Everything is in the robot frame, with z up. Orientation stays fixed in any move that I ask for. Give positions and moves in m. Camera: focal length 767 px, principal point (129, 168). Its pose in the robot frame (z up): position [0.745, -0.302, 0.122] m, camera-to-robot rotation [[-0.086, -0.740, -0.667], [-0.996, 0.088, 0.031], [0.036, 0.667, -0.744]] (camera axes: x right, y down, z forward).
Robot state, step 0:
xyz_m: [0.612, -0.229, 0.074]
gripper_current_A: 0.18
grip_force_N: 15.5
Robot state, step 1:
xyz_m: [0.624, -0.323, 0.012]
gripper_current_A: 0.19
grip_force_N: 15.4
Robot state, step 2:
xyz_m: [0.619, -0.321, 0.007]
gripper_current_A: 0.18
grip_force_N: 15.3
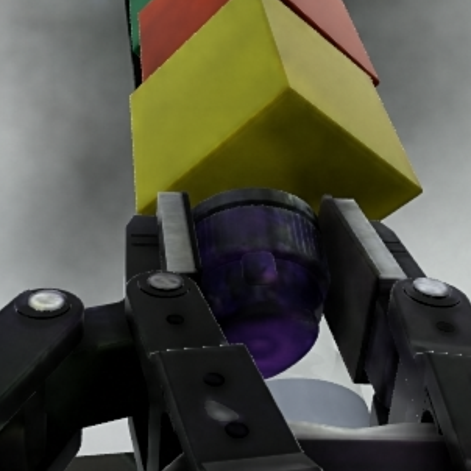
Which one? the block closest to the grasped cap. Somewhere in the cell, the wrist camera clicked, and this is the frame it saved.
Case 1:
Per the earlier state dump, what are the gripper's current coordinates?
[0.619, -0.321, 0.007]
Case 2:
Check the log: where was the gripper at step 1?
[0.624, -0.323, 0.012]
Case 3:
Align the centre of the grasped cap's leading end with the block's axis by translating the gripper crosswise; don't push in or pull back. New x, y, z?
[0.613, -0.331, 0.007]
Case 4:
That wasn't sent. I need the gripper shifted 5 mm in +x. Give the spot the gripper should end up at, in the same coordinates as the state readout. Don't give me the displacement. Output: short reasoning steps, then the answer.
Now at [0.619, -0.321, 0.007]
Move by [0.005, 0.000, 0.000]
x: 0.619 + 0.005 = 0.624
y: -0.321 + 0.000 = -0.321
z: 0.007 + 0.000 = 0.007
=> [0.624, -0.321, 0.007]
